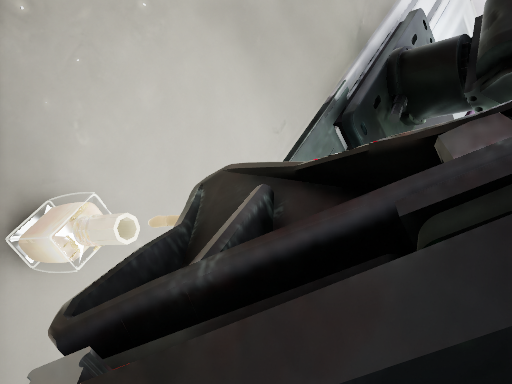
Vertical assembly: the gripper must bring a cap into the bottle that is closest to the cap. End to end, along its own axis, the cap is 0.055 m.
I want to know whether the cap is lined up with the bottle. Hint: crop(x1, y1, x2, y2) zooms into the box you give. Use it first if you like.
crop(80, 140, 220, 280)
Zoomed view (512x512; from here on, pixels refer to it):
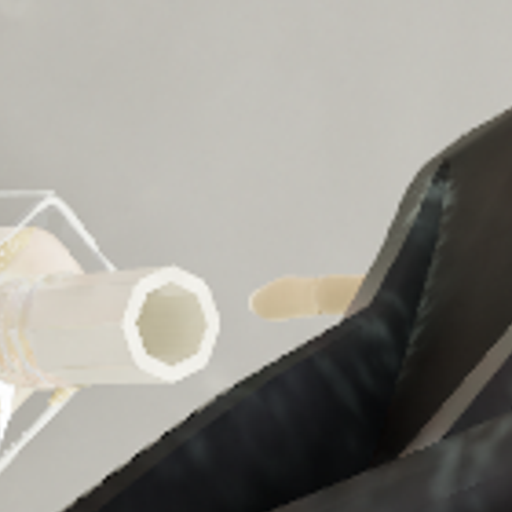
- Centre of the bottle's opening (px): (172, 323)
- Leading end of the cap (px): (258, 300)
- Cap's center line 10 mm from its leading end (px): (328, 295)
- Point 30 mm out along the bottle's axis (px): (376, 312)
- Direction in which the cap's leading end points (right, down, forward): [-0.73, 0.08, 0.68]
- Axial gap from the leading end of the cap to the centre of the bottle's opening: 18 mm
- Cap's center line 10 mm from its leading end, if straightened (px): (330, 295)
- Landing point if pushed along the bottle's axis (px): (140, 308)
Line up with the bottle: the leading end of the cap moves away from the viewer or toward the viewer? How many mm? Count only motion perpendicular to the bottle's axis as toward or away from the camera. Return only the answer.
3 mm away
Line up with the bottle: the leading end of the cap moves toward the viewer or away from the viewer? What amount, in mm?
3 mm away
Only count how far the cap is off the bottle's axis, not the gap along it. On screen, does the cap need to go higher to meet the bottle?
No
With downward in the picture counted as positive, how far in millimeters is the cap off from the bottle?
-2 mm
